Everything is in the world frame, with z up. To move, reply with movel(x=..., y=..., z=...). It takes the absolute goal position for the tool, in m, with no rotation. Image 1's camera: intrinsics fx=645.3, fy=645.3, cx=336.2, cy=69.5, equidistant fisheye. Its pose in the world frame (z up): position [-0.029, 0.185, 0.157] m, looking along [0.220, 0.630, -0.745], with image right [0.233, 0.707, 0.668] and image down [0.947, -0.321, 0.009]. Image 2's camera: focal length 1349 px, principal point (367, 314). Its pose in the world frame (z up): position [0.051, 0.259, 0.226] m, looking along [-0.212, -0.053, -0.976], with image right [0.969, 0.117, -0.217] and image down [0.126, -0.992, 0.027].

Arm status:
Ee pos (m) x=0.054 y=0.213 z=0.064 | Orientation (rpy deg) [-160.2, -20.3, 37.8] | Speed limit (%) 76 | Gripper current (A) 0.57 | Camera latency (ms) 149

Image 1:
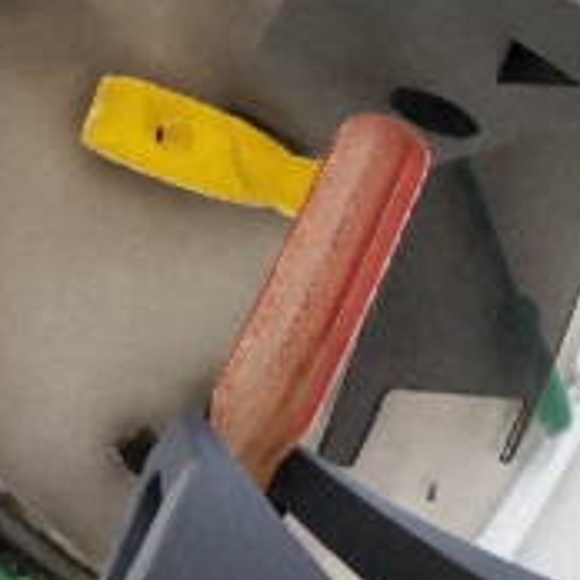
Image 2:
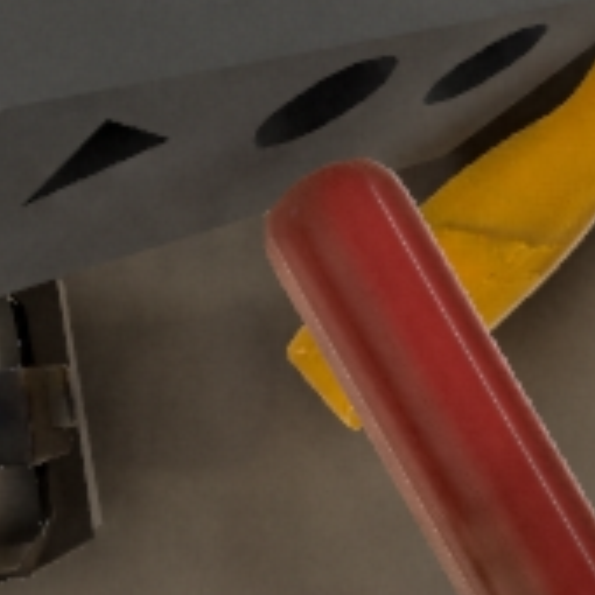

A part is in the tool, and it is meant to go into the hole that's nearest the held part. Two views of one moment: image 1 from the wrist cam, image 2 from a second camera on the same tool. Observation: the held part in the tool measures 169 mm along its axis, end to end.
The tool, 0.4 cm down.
movel(x=0.054, y=0.213, z=0.060)
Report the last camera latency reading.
149 ms
